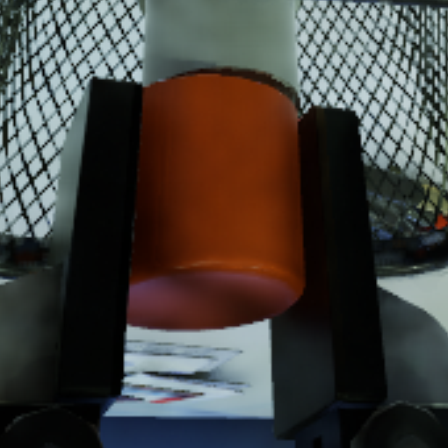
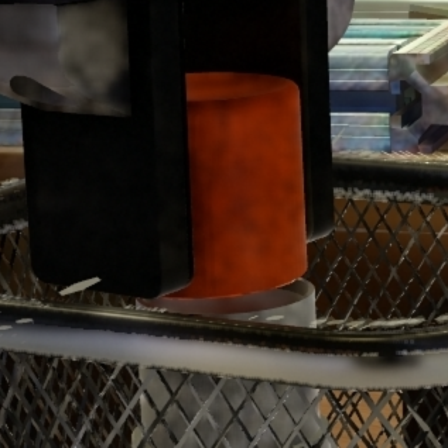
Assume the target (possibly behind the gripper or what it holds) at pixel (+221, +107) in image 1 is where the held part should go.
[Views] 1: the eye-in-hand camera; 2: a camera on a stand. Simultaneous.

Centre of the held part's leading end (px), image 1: (204, 120)
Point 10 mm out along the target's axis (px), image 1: (221, 171)
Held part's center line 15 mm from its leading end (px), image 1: (202, 223)
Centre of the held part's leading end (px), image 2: (204, 273)
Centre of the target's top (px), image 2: (225, 291)
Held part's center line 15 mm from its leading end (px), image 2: (198, 162)
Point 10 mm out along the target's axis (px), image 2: (222, 218)
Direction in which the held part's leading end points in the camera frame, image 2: [0.03, 0.98, 0.18]
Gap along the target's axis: 3.1 mm
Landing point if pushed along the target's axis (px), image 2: (205, 295)
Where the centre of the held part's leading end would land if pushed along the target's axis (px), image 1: (204, 101)
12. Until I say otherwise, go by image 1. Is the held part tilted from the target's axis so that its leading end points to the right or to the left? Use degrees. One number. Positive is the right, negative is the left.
1
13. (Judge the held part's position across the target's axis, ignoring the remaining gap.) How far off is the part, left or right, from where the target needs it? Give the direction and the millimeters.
2.5 mm left
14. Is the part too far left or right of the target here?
left
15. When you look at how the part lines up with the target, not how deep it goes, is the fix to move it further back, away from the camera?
Yes
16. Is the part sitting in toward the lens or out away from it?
in
